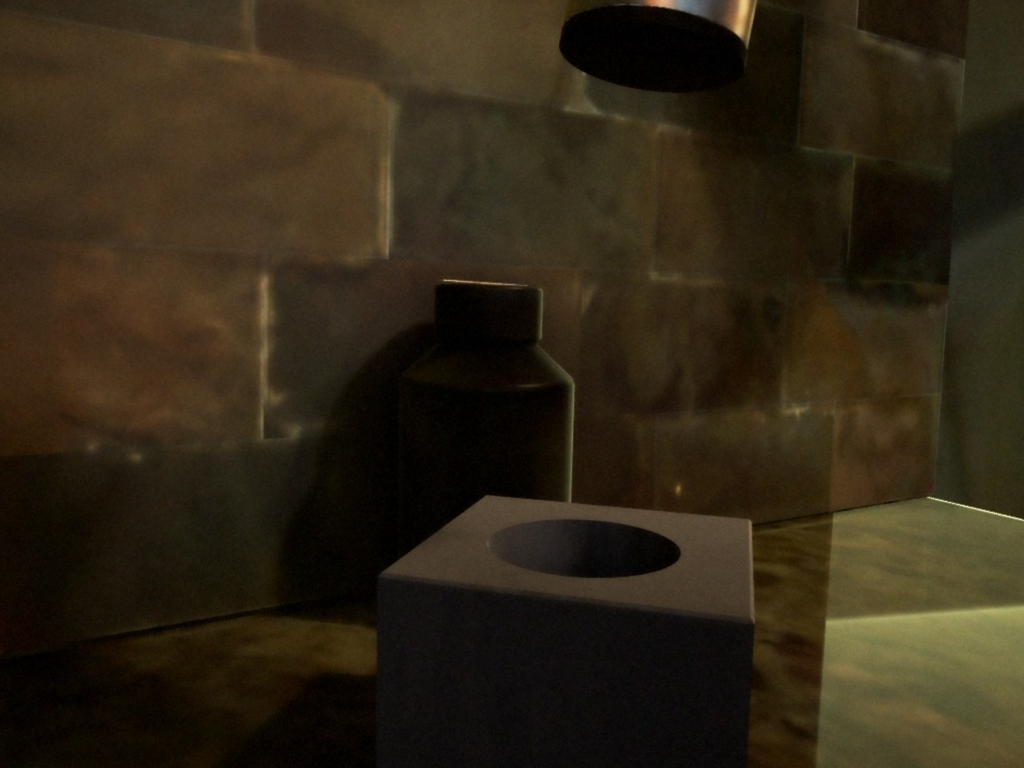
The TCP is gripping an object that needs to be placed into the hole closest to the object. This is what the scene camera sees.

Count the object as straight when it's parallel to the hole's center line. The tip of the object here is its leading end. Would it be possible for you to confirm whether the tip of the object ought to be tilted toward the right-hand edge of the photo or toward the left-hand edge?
It ought to be tilted toward the right-hand edge.
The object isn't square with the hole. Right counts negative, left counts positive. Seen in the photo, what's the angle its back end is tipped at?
-8°
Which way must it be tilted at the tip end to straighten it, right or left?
right
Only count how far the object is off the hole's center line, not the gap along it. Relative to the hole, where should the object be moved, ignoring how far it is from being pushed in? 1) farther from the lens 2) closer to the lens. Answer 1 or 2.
2
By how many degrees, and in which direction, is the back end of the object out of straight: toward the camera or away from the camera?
3°, away from the camera
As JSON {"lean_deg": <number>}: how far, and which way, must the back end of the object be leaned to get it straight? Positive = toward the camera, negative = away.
{"lean_deg": 3}
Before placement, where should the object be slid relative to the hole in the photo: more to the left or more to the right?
It should be slid more to the left.
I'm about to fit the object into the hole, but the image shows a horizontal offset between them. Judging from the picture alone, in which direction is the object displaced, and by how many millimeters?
Right, 8 mm.
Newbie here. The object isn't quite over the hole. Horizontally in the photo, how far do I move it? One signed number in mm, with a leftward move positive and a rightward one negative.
+8 mm
